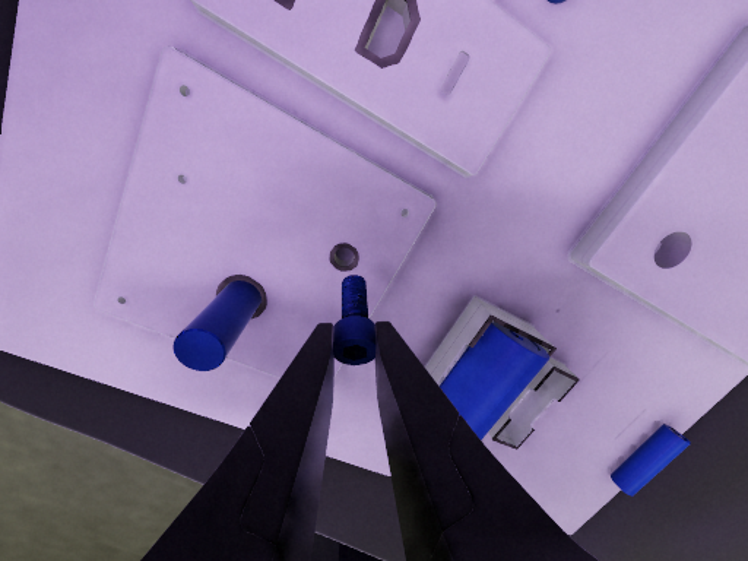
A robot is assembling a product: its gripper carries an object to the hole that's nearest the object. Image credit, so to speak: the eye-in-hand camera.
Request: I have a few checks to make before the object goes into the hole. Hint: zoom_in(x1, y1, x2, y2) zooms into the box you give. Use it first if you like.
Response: zoom_in(280, 230, 430, 380)
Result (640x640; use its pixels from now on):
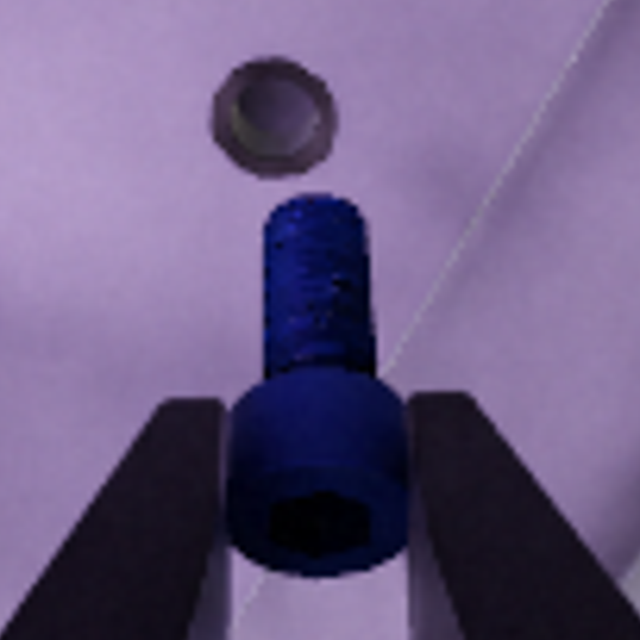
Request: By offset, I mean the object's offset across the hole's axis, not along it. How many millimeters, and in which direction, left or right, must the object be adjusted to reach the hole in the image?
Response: 3.9 mm, left
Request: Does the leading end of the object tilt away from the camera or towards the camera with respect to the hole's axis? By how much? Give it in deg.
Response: towards, 21°
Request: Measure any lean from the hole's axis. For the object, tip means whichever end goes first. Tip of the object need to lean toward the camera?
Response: No
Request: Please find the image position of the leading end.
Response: [315, 226]
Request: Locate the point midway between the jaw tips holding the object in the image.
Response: [298, 449]
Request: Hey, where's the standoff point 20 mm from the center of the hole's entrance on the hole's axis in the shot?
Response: [268, 185]
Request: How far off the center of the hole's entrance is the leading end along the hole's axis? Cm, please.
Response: 3.04 cm
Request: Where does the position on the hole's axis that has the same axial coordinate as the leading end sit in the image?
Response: [265, 229]
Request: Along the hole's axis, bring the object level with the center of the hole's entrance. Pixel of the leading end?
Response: [313, 118]
